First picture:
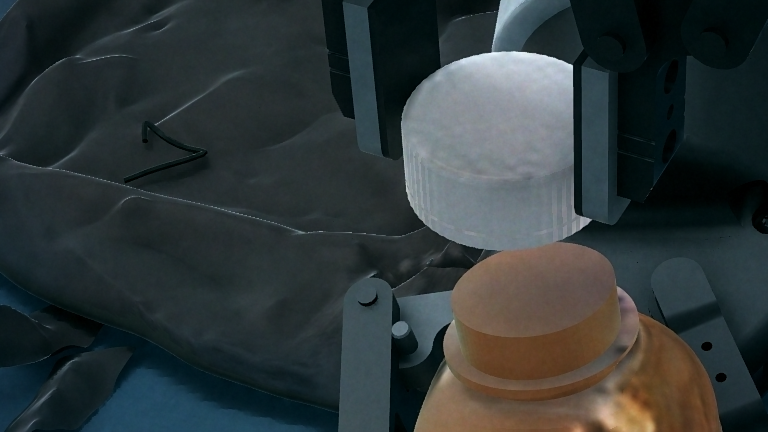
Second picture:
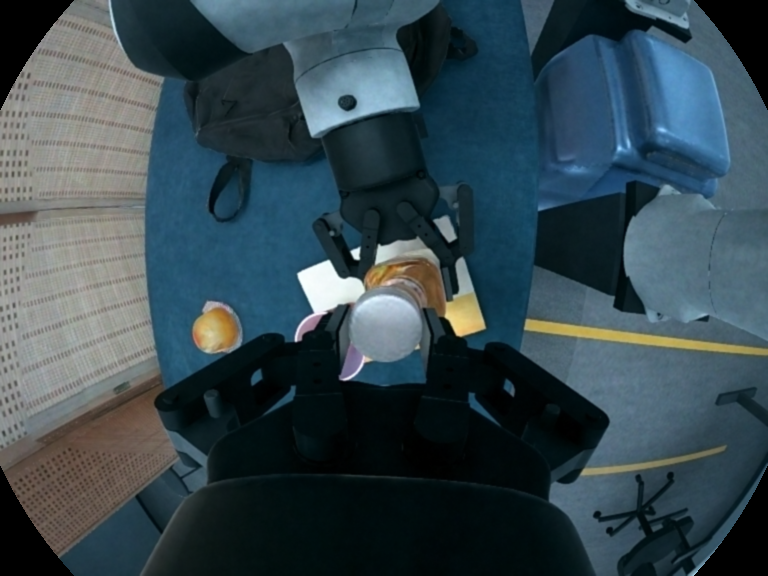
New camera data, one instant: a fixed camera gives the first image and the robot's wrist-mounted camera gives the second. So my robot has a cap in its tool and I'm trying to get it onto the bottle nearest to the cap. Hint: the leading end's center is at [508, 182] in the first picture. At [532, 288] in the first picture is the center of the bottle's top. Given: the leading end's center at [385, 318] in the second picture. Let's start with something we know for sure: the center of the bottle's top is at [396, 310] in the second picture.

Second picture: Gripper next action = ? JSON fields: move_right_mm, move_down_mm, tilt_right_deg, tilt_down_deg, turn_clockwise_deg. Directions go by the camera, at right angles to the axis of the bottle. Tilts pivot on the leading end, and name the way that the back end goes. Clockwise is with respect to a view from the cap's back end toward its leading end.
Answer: {"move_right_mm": 1.8, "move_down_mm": 1.7, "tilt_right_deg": -11, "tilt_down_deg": -6, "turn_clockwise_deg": 0}
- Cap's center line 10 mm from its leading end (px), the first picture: [506, 141]
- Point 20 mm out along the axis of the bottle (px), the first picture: [516, 201]
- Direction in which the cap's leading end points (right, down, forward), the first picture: [0.07, 0.74, 0.67]
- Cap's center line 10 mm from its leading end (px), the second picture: [385, 325]
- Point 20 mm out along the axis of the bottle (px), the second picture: [390, 319]
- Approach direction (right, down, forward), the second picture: [0.21, -0.18, 0.96]
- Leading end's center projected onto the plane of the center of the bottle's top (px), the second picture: [393, 308]
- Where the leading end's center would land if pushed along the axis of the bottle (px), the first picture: [527, 282]
